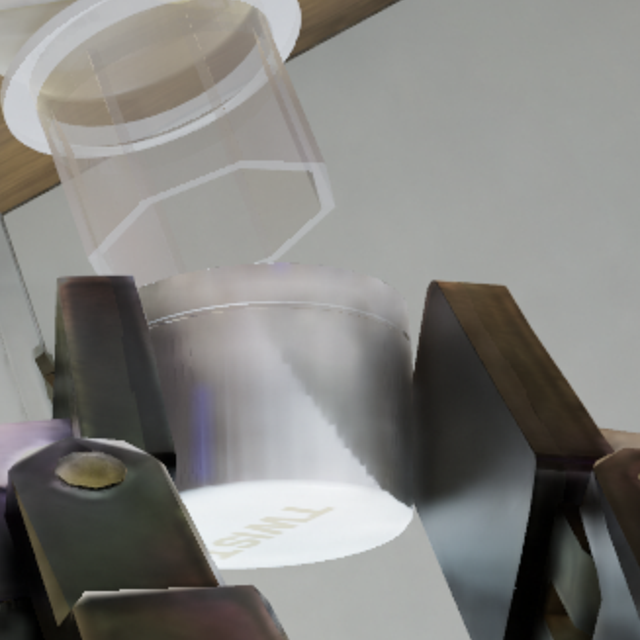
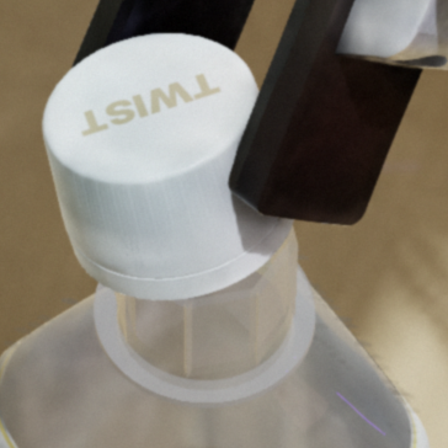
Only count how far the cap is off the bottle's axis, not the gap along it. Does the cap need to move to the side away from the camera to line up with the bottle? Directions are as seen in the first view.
No

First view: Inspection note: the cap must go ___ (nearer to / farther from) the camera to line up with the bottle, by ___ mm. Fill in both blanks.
Nearer to, 4.8 mm

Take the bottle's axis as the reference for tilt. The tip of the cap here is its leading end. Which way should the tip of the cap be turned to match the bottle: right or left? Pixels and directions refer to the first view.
Left

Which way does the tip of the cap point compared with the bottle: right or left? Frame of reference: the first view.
Right

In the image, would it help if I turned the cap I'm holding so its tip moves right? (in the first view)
No
